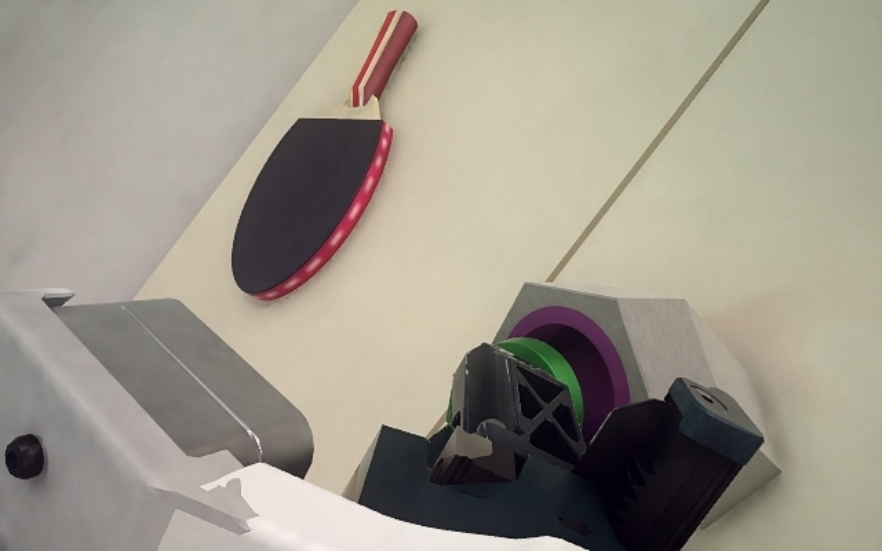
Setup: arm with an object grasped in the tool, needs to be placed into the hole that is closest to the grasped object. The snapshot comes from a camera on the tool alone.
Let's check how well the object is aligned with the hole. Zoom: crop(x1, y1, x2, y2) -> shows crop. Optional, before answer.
crop(440, 270, 700, 530)
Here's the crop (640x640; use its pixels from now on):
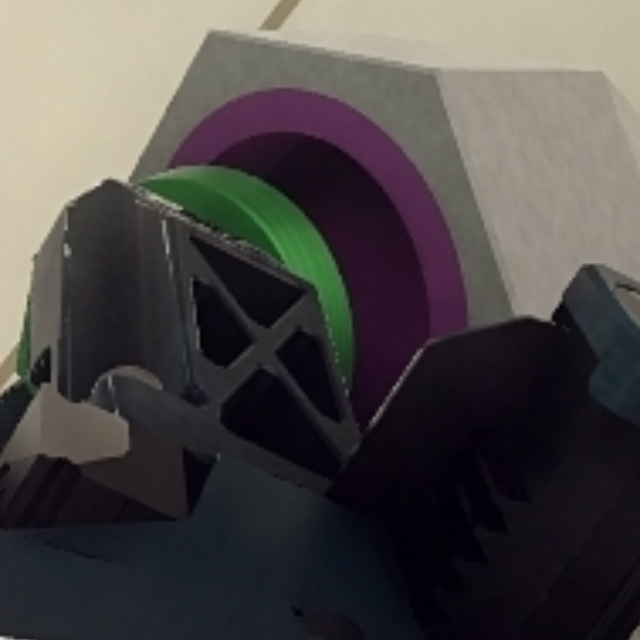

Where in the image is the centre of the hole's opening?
(286, 308)

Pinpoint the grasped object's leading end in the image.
(202, 339)

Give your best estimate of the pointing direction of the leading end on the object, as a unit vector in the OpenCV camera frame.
[0.67, 0.12, 0.74]

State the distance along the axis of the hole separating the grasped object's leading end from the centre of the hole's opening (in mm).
10

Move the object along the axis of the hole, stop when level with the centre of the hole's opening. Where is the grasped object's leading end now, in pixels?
(259, 332)

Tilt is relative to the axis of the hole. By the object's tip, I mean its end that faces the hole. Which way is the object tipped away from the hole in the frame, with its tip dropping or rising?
dropping

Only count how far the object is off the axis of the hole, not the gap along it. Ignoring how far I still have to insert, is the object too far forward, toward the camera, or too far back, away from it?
It's too far back.

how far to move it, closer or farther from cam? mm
closer, 5 mm

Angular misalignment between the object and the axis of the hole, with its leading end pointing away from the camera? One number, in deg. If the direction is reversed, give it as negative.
11.8

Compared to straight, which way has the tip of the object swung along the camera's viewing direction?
Away from the camera

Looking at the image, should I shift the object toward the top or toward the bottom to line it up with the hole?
Shift it toward the top of the image.
